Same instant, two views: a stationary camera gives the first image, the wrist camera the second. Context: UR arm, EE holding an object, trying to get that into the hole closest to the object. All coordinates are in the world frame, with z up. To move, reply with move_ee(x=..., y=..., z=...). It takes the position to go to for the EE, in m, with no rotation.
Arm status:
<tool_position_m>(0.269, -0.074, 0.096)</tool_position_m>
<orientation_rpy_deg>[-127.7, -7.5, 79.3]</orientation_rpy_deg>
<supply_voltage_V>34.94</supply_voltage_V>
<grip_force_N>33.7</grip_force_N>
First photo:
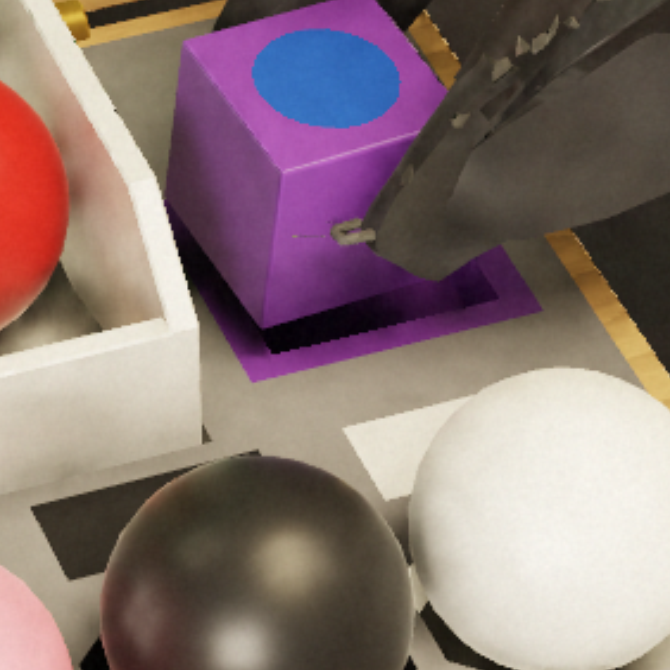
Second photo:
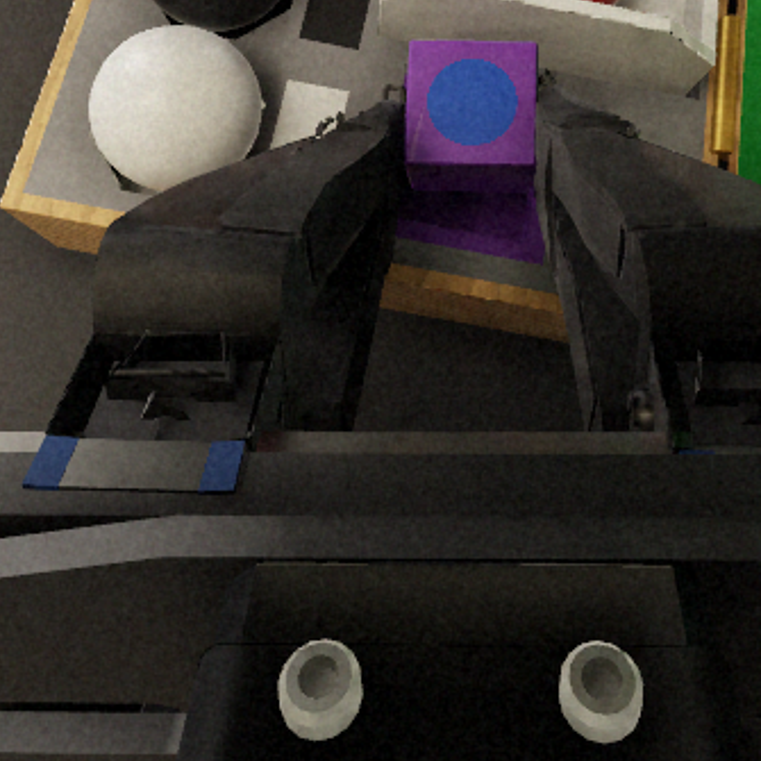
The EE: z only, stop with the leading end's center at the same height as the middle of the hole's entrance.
move_ee(x=0.269, y=-0.074, z=0.091)
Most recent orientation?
[-127.7, -7.5, 79.3]
